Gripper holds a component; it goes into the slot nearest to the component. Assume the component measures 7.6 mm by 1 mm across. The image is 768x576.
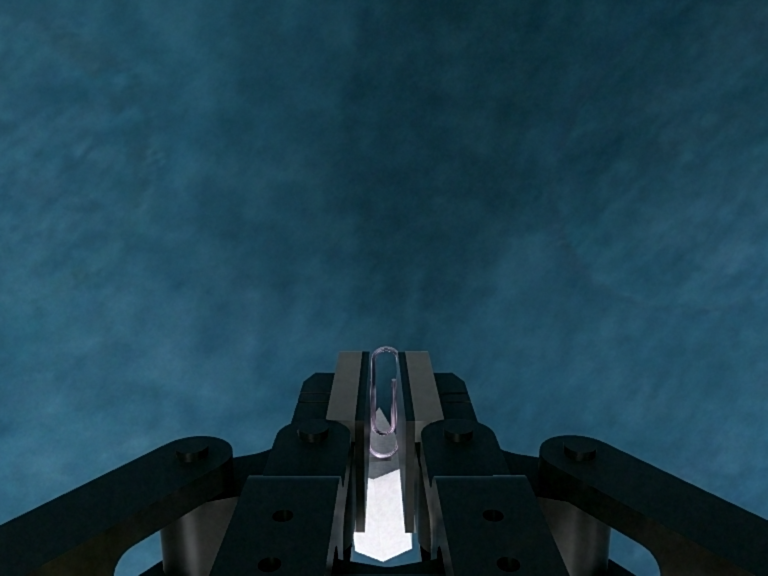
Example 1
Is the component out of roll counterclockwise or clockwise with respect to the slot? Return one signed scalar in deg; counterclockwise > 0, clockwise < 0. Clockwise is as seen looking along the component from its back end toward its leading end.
3.4
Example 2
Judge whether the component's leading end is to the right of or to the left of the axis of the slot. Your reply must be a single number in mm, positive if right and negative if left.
2.1
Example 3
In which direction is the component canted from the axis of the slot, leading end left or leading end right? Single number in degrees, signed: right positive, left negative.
-5.4
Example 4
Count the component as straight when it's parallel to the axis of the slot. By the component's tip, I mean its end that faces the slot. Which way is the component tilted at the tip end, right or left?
Left
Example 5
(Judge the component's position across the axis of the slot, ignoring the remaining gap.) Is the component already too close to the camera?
Yes
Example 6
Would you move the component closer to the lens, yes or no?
No
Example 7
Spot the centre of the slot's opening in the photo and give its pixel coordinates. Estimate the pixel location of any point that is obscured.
[374, 459]
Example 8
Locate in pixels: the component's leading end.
[383, 457]
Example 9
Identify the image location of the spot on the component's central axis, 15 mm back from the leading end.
[383, 401]
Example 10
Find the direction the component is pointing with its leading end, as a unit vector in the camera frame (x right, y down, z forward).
[0.00, 0.93, 0.37]
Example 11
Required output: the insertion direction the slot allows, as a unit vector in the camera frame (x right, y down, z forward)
[0.09, 0.93, 0.36]
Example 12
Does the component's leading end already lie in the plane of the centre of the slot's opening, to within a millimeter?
No
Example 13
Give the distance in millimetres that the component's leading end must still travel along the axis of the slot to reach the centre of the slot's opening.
3.6 mm
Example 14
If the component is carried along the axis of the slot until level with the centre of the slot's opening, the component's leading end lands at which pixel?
[385, 470]
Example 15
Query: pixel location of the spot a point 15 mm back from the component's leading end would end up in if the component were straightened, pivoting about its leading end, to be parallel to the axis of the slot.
[377, 401]
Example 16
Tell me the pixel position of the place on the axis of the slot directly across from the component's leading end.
[373, 446]
